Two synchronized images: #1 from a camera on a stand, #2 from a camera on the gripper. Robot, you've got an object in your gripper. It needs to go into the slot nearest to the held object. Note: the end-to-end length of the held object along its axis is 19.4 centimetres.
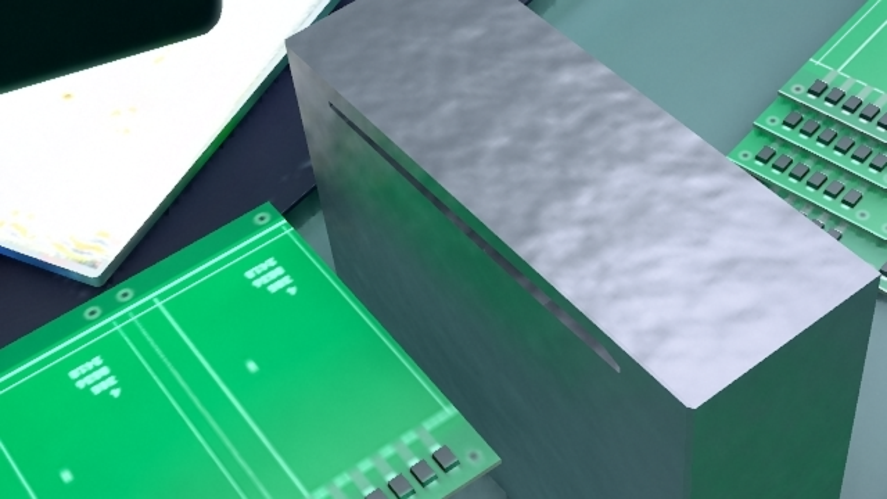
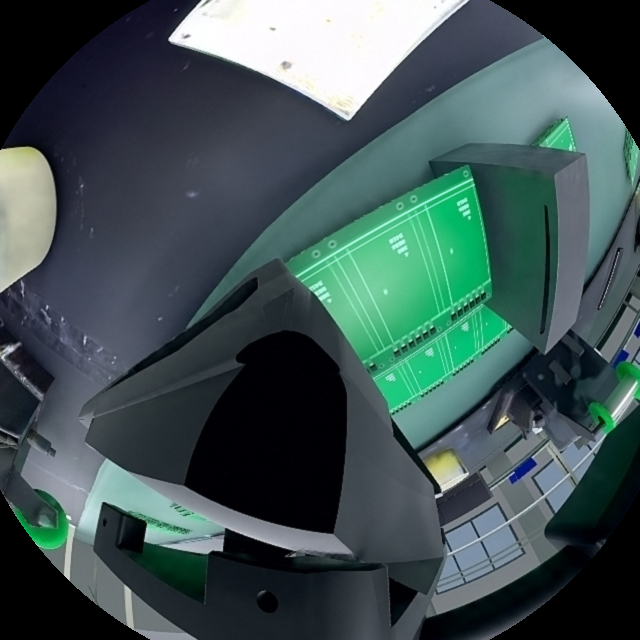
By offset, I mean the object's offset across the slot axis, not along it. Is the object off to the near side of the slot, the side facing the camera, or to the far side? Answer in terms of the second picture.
far
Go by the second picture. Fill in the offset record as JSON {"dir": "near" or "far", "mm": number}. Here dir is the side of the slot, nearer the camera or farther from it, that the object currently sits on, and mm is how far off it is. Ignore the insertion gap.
{"dir": "far", "mm": 10}
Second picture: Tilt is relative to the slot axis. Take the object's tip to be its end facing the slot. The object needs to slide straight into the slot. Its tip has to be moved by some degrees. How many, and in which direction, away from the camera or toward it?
1.5 degrees, toward the camera.
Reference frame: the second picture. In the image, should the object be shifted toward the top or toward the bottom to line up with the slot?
Toward the bottom
